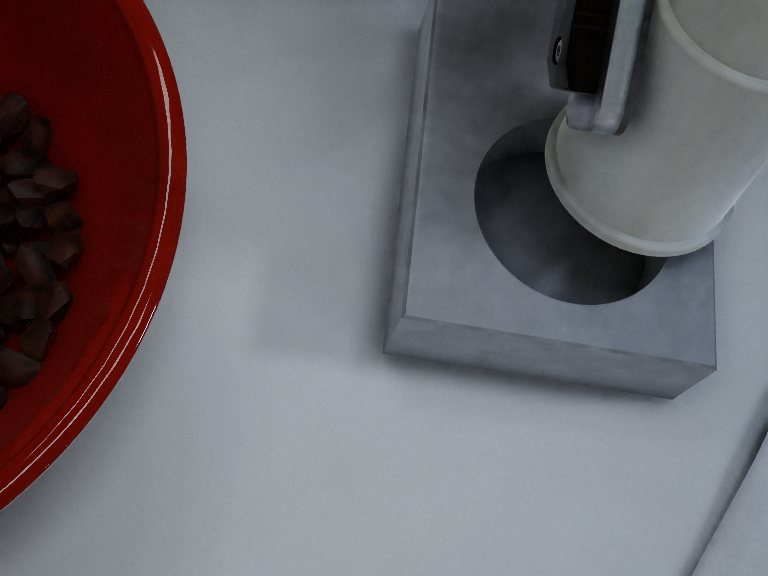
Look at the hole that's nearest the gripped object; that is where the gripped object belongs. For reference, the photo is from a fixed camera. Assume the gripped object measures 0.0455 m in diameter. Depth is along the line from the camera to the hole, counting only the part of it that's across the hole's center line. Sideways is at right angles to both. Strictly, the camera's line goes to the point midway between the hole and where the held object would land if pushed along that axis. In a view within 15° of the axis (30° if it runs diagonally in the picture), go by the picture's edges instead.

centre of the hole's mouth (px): [575, 207]
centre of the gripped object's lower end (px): [638, 172]
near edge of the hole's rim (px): [517, 279]
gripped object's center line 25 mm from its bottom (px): [685, 103]
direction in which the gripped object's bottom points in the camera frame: [-0.19, 0.49, 0.85]
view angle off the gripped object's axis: 43°
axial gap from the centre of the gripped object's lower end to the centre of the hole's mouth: 5.9 mm
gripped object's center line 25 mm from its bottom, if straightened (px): [686, 115]
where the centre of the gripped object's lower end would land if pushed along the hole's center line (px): [628, 184]
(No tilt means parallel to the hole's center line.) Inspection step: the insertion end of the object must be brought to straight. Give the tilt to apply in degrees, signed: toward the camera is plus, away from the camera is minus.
-6°
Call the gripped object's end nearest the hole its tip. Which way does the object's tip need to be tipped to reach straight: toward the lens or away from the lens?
Away from the lens, by 6°.
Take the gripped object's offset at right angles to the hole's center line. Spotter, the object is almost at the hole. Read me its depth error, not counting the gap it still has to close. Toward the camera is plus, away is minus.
-14.1 mm
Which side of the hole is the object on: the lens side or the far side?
the far side
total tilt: 7°
